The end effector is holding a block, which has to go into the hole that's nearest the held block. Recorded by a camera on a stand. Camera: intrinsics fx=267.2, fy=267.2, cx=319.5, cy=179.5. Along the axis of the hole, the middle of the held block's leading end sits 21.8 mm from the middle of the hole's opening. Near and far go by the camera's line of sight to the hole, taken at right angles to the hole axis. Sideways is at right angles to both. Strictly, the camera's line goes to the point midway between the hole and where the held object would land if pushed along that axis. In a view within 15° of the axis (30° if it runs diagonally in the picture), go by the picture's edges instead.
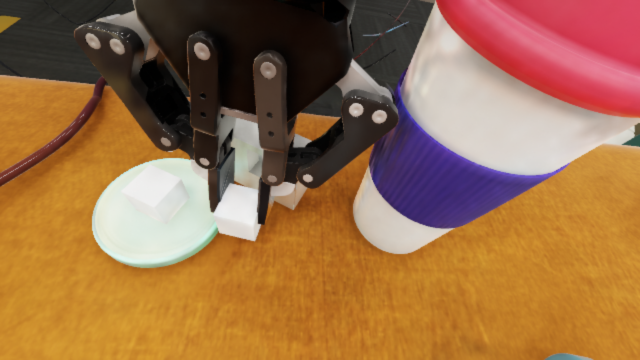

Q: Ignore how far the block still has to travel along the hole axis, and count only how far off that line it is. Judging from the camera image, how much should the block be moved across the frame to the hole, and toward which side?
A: 5 mm toward the left
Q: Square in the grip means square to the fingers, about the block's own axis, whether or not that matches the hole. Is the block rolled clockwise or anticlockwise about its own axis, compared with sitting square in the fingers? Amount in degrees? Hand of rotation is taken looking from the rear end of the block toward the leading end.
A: Anticlockwise, 2 degrees
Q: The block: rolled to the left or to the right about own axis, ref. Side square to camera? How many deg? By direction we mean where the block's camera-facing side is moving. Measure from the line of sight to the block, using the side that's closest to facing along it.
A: Left, 15 degrees
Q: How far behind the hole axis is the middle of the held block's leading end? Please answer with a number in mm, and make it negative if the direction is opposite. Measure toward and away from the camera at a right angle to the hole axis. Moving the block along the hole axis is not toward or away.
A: 5
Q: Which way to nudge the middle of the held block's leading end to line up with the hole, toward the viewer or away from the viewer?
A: Toward
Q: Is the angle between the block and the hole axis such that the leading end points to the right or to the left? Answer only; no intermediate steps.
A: Left
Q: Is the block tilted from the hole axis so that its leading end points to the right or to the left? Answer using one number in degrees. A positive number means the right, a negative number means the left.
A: -13
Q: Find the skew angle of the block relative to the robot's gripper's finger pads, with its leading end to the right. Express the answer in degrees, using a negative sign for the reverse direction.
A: 0
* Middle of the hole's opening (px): (263, 168)
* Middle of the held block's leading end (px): (248, 197)
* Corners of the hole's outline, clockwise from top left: (246, 148), (279, 163), (278, 186), (248, 172)
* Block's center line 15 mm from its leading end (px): (240, 216)
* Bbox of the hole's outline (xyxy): [246, 148, 279, 186]
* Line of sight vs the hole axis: 58 degrees
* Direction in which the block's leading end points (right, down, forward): [0.18, -0.77, 0.61]
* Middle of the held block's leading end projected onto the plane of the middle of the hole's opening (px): (265, 175)
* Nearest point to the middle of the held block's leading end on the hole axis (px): (245, 190)
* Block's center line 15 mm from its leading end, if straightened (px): (235, 214)
